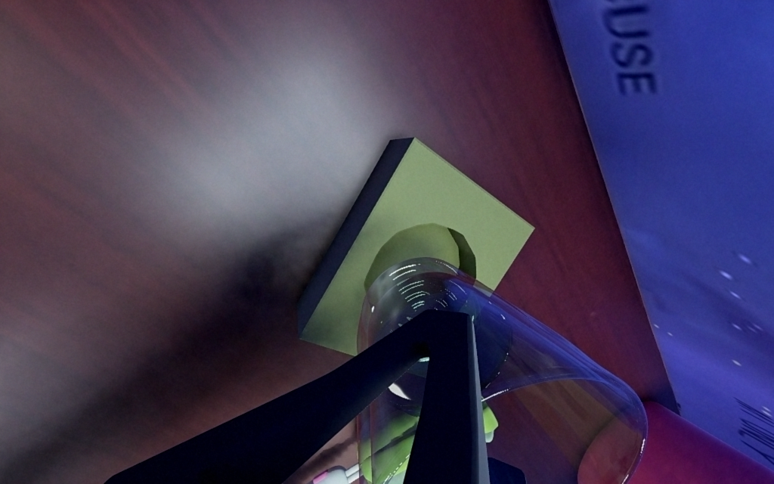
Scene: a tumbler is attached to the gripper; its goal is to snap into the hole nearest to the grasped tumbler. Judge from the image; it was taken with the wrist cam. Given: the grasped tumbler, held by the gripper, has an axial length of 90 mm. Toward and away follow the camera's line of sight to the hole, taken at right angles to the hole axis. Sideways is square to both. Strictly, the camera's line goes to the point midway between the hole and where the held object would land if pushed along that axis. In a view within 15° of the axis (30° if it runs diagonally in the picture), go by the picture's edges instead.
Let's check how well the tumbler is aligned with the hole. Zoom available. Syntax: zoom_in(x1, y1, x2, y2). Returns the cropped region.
zoom_in(260, 114, 630, 484)
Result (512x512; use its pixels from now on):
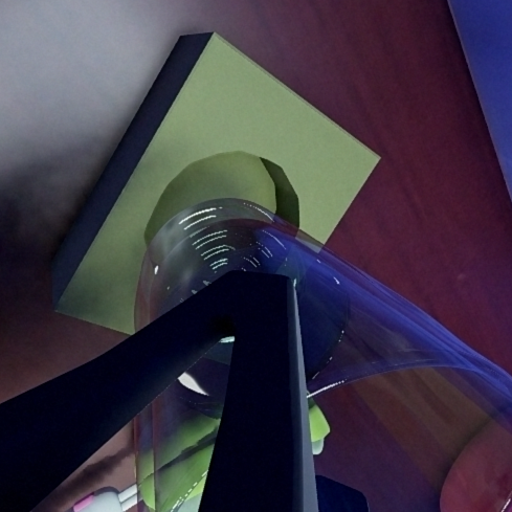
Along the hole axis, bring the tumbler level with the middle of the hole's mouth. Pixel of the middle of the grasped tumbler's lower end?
(210, 259)
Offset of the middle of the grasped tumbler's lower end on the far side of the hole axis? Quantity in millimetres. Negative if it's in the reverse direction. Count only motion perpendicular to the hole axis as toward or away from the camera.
4.9
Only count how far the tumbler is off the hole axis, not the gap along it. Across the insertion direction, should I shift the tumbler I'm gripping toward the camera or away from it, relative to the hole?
I should shift it toward the camera.
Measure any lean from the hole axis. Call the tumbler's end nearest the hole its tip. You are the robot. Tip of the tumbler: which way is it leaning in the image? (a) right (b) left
a
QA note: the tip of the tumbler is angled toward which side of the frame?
Right
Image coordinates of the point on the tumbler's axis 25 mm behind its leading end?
(238, 307)
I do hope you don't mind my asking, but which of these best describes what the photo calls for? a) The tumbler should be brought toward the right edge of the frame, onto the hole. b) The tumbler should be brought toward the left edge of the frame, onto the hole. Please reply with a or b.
a
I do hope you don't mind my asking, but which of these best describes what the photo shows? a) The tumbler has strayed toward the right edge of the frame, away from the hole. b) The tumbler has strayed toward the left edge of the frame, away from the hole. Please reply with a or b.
b
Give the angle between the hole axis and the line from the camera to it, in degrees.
36
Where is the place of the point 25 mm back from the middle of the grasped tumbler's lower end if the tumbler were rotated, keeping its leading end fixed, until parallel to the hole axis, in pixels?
(245, 303)
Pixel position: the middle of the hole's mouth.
(226, 230)
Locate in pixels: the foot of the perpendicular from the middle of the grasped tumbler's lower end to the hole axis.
(233, 237)
